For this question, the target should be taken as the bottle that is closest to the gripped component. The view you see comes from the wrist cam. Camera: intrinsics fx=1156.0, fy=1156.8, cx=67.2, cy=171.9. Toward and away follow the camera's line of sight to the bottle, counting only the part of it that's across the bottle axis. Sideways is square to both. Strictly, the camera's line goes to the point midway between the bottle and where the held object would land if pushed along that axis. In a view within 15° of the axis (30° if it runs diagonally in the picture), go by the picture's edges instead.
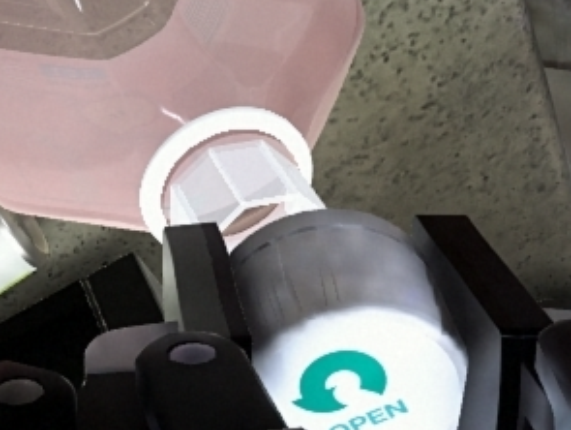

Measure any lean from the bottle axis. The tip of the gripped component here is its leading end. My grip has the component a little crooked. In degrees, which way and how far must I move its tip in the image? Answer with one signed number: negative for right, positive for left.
11°
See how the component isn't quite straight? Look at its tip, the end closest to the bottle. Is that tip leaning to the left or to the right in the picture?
Right
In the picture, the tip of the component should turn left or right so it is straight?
left
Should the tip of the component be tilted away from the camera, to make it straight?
No
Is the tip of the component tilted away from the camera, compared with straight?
Yes
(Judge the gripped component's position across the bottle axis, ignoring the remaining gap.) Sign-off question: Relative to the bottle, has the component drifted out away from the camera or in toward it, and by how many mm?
In toward the camera, 15.2 mm
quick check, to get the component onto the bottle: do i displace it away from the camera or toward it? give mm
away from the camera, 15.2 mm
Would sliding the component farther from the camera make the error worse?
No
